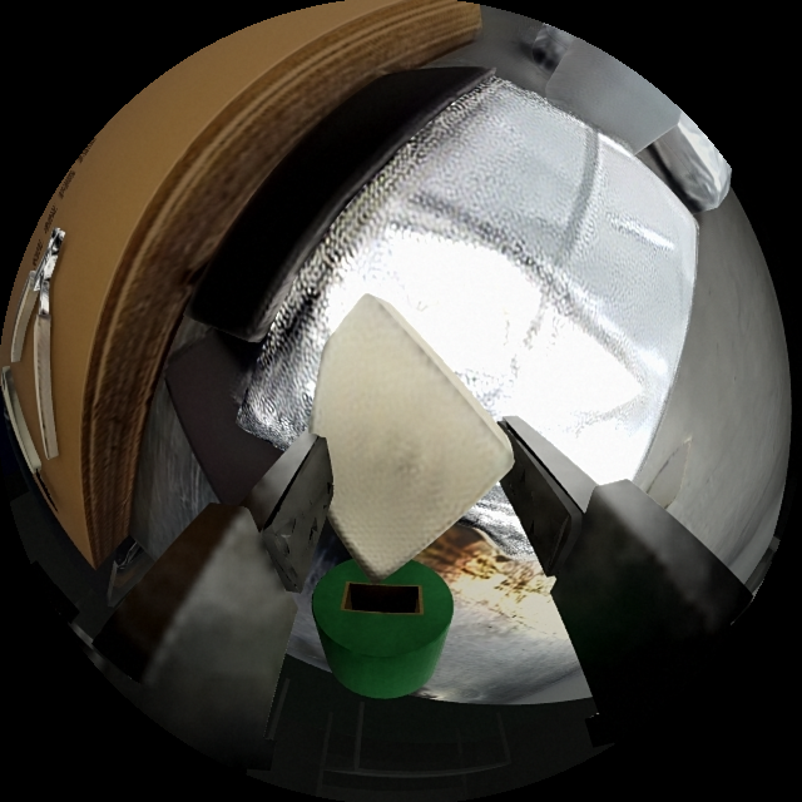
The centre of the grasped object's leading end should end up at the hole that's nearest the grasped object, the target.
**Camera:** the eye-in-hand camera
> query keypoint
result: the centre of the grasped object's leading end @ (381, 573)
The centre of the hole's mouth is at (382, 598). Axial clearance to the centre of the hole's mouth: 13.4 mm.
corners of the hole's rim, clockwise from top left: (349, 583), (418, 586), (419, 613), (344, 609)
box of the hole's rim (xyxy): [344, 583, 419, 613]
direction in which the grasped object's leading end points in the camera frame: [-0.04, 0.98, 0.18]
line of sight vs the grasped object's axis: 44 degrees
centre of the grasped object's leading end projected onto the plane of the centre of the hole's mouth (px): (381, 598)
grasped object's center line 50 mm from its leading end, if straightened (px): (383, 415)
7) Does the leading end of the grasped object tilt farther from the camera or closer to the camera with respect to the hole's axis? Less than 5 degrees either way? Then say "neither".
neither
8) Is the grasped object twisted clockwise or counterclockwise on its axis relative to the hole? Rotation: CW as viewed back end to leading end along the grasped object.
clockwise
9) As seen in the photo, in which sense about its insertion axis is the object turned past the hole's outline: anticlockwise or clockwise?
clockwise
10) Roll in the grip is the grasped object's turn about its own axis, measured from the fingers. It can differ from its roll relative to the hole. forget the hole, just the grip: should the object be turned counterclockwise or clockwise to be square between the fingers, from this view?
counterclockwise
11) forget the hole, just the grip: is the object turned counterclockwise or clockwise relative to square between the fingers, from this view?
clockwise
